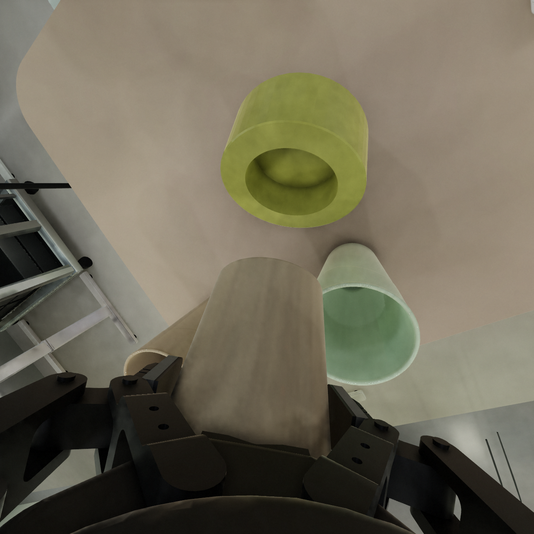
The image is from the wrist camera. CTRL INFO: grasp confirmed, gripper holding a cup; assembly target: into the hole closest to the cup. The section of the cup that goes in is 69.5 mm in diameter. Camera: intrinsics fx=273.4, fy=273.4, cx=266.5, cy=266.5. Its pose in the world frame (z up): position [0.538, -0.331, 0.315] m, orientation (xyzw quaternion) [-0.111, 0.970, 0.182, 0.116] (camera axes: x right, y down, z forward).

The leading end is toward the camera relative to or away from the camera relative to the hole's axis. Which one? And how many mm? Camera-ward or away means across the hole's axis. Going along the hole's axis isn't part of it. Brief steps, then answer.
Leading end at (269, 288), hole at (290, 186)
Gap along the axis ≈ 94.7 mm
Pushed straight in, it lands at (291, 175)
Its miss has a component of 11.4 px toward the camera
Scale that way ≈ 0.91 px/mm
Offset = 11.4 / 0.91 = 12.5 mm
Final answer: 12.5 mm toward

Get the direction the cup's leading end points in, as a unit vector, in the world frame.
[0.18, -0.53, -0.83]

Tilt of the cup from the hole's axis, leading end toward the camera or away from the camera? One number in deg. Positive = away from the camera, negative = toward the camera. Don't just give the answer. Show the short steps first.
If it were straight, the cup would be seen about 69° from end-on
It's seen about 59° from end-on
Its back end leans 69 - 59 = 10° toward the camera, so its leading end points away from the camera
Final answer: 10

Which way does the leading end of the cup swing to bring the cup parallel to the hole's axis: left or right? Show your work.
Leading end at (269, 288)
50 mm back along its center line: (256, 369)
If it were straight, that would be at (253, 372)
The difference has a component of 2.6 px right
At about 1.88 px/mm, that's 2.6 / 1.88 = 1.4 mm
Its back end leans asin(1.4 / 50) = 2° that way, so its leading end points left
Final answer: Right

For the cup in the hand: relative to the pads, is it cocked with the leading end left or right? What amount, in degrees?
0°

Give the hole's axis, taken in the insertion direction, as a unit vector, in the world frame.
[0.13, -0.68, -0.73]

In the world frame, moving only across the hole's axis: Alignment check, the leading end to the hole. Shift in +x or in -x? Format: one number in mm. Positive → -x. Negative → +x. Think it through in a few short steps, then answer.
Move right ≈ 0.6 mm, along [-0.98, -0.01, -0.17]
Move away from the camera ≈ 12.6 mm, along [0.11, 0.74, -0.67]
x: 0.6 × -0.98 + 12.6 × 0.11 = 0.8 mm
Final answer: -0.8

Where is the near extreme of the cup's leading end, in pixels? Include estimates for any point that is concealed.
(275, 256)

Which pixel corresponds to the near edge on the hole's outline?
(297, 149)

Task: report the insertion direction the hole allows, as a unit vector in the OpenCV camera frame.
[0.19, -0.89, 0.43]
